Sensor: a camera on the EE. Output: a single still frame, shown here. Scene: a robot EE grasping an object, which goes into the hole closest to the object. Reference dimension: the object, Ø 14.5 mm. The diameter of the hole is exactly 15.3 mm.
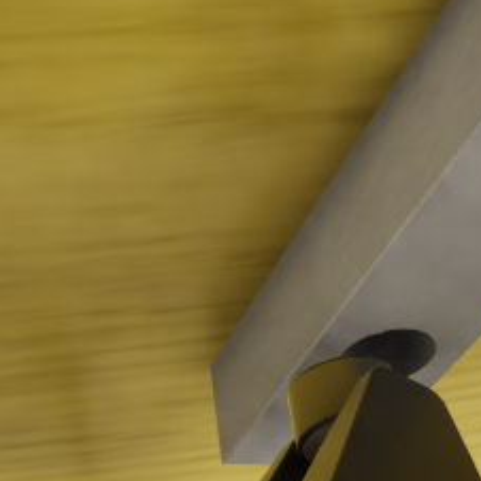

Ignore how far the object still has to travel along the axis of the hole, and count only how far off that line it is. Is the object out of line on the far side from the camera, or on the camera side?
On the camera side, 10.6 mm.
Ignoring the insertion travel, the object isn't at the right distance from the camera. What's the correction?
Move it farther from the camera.
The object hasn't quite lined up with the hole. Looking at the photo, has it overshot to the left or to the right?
It has overshot to the left.
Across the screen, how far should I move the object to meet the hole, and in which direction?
7.2 mm to the right
